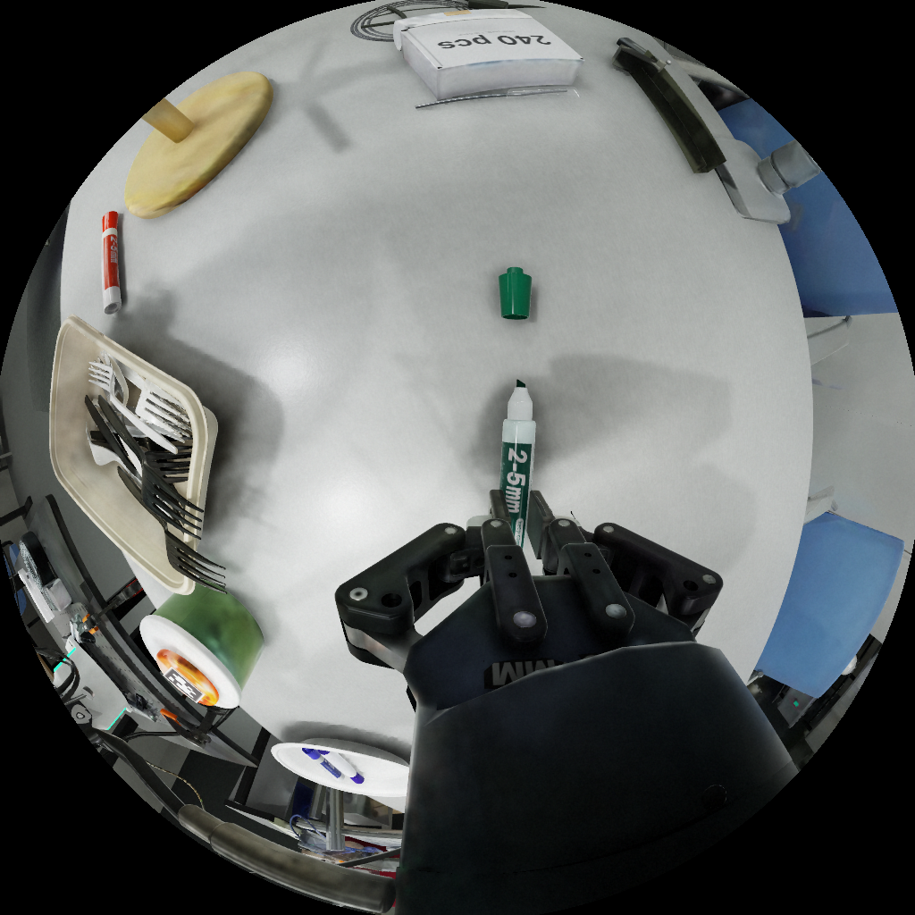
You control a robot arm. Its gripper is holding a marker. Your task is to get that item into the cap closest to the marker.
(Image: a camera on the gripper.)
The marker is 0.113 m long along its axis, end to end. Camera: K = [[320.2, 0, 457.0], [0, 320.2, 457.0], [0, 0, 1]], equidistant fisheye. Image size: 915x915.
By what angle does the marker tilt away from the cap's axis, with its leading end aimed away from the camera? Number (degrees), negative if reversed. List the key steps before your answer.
If it were straight, the marker would be seen about 90° from end-on
It's seen about 83° from end-on
Its tail end leans 90 - 83 = 7° closer to the camera, so its leading end points farther from the camera
Answer: 7
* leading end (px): (519, 379)
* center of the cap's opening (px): (515, 317)
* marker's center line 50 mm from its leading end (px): (514, 472)
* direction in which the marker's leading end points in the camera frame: [0.04, -0.99, -0.13]
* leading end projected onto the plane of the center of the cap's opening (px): (520, 316)
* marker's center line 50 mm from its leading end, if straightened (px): (515, 470)
